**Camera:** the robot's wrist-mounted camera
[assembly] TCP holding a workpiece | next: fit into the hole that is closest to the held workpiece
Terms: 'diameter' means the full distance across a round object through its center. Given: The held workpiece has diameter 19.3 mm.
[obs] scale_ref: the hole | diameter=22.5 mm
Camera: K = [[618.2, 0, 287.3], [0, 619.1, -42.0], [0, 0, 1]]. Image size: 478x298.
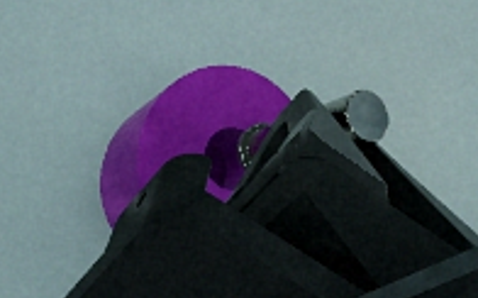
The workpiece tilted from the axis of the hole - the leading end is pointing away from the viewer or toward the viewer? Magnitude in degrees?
0.4 deg away
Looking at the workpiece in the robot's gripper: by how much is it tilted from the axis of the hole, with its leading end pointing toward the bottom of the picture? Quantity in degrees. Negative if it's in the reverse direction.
-0.7
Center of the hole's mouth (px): x=232, y=158
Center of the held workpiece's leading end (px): x=261, y=152
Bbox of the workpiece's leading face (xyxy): [236, 124, 286, 181]
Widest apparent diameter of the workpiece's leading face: 58 px
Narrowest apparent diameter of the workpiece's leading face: 49 px
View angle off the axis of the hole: 25.2 deg
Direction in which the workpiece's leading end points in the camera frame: [-0.47, 0.40, 0.79]
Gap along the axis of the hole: 20 mm
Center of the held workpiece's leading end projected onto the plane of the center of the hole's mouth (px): x=237, y=161
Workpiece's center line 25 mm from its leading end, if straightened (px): x=296, y=139
